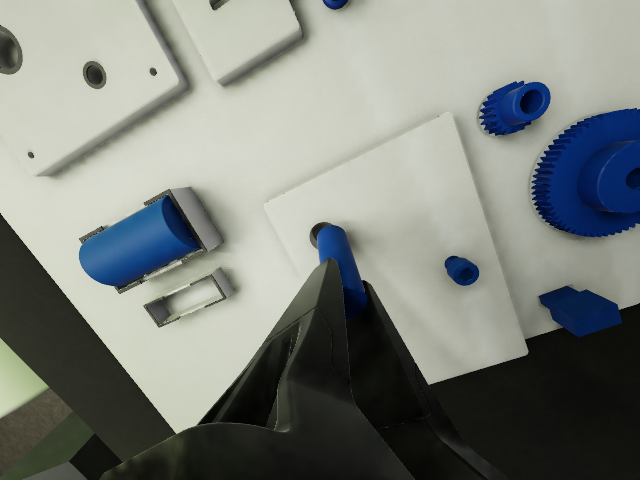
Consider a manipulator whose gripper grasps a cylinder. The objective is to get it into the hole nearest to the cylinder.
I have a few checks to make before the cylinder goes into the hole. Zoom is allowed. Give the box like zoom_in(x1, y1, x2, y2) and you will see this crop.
zoom_in(280, 170, 410, 300)
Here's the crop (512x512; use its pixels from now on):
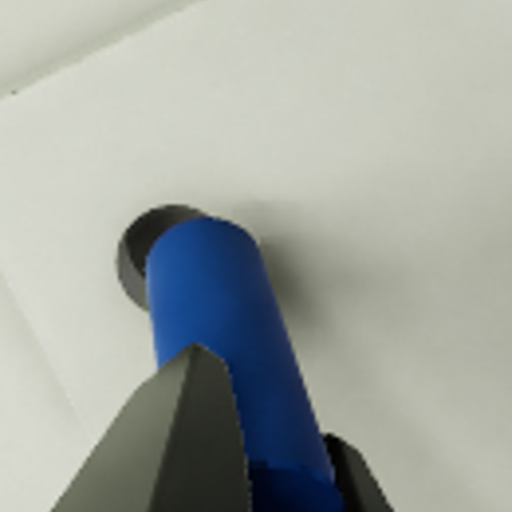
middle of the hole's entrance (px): (175, 263)
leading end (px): (203, 267)
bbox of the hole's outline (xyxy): [116, 205, 234, 320]
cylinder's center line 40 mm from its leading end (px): (247, 463)
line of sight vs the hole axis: 15°
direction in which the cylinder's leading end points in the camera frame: [-0.07, -0.50, 0.86]
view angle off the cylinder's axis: 31°
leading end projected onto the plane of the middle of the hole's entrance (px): (204, 259)
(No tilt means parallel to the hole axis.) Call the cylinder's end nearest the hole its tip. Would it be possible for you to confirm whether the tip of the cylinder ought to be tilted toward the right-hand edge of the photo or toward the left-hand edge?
It ought to be tilted toward the right-hand edge.
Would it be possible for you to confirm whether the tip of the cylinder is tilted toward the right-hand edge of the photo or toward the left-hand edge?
It is tilted toward the left-hand edge.
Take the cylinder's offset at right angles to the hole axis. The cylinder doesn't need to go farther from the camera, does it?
Yes, it does.
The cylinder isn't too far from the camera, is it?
No, it isn't.
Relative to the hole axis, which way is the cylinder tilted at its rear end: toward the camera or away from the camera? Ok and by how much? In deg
away, 13°
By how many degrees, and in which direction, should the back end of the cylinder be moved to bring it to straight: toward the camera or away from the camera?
13°, toward the camera
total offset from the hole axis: 4.1 mm
